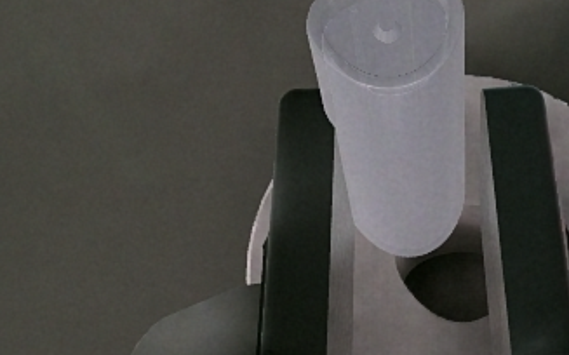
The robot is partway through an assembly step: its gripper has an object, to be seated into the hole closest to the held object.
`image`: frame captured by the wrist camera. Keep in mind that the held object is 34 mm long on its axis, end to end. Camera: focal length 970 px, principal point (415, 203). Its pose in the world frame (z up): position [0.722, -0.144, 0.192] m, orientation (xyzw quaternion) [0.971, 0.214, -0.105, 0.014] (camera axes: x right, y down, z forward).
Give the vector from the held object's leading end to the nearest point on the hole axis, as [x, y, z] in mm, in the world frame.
[6.9, 1.1, -0.5]
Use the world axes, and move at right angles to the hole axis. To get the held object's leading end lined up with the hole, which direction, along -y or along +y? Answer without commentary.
+y
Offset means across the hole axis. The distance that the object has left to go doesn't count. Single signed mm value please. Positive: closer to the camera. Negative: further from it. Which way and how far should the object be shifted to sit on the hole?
2
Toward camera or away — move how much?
2 mm toward the camera.
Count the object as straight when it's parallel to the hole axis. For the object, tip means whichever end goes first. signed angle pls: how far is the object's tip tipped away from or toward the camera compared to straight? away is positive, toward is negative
-8°
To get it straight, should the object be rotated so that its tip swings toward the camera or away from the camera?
Away from the camera
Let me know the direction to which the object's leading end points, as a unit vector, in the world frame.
[0.08, -0.50, -0.86]
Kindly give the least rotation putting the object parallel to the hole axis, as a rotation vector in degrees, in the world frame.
[7, 4, -2]
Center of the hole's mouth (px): (458, 259)
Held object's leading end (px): (406, 202)
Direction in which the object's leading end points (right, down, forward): [0.05, 0.51, 0.86]
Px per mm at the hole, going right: 7.1
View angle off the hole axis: 19°
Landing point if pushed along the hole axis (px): (410, 245)
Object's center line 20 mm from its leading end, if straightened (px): (399, 132)
